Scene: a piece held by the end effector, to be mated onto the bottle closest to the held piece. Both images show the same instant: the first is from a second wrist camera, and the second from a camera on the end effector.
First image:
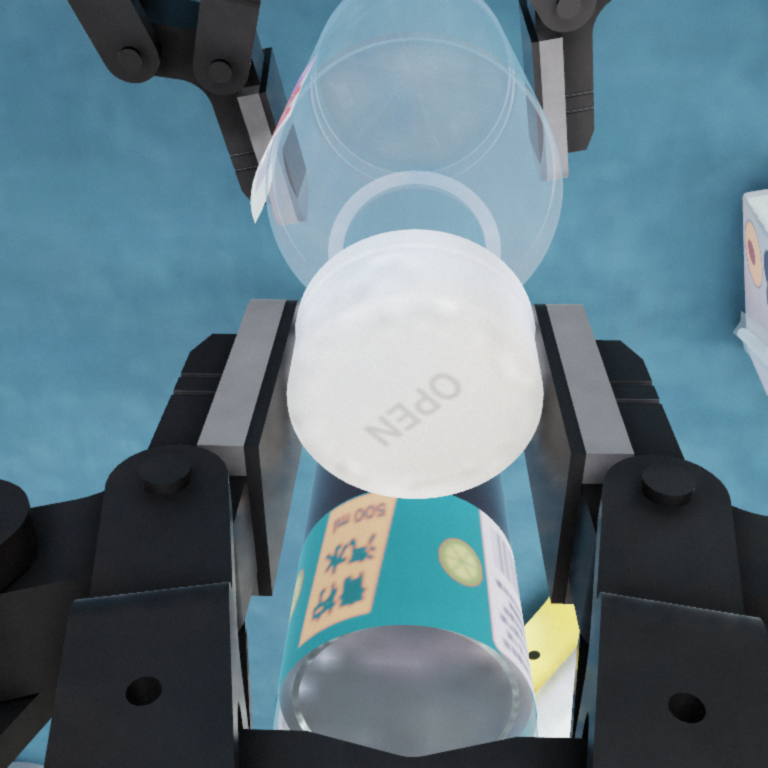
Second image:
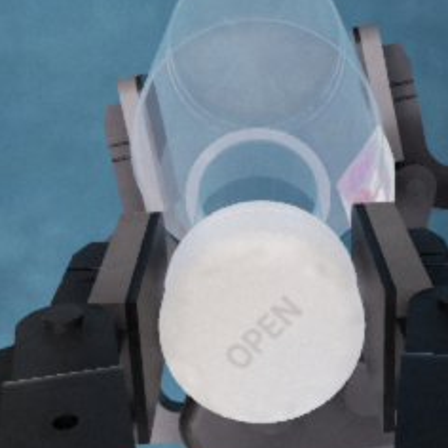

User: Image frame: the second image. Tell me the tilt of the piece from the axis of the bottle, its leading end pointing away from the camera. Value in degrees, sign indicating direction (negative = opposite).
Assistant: 6.6
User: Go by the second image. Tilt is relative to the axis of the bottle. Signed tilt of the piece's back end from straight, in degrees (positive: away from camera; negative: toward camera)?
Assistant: -6.6°
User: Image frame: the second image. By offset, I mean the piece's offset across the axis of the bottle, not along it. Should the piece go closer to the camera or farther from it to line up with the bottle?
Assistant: Closer
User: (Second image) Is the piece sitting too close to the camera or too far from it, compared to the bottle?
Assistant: Too far
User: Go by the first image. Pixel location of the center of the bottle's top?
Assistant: (413, 257)
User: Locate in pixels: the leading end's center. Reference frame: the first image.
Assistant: (414, 335)
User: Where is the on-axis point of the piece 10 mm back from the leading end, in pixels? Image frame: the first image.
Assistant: (414, 377)
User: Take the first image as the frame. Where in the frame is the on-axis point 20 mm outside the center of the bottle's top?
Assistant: (413, 307)
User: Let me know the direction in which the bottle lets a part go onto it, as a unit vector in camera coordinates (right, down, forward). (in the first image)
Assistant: [0.03, -0.50, 0.86]
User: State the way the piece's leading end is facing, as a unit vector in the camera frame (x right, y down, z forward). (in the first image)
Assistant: [0.03, -0.60, 0.80]
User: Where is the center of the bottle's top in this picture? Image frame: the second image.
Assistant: (258, 200)
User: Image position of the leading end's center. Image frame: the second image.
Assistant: (261, 292)
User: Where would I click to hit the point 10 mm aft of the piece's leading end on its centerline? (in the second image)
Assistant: (261, 315)
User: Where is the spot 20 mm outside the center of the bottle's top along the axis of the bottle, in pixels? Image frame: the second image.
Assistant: (259, 241)
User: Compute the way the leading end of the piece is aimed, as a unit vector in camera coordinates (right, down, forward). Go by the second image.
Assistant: [-0.02, -0.28, 0.96]
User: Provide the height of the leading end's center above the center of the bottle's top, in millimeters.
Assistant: 35 mm
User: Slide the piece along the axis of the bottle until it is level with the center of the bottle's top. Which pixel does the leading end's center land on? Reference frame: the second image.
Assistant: (258, 213)
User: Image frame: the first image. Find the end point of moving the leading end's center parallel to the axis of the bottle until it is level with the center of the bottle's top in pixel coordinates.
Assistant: (414, 242)
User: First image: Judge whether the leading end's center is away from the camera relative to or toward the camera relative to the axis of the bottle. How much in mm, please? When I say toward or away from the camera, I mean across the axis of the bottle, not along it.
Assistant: toward, 3 mm
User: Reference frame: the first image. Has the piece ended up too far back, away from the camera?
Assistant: No
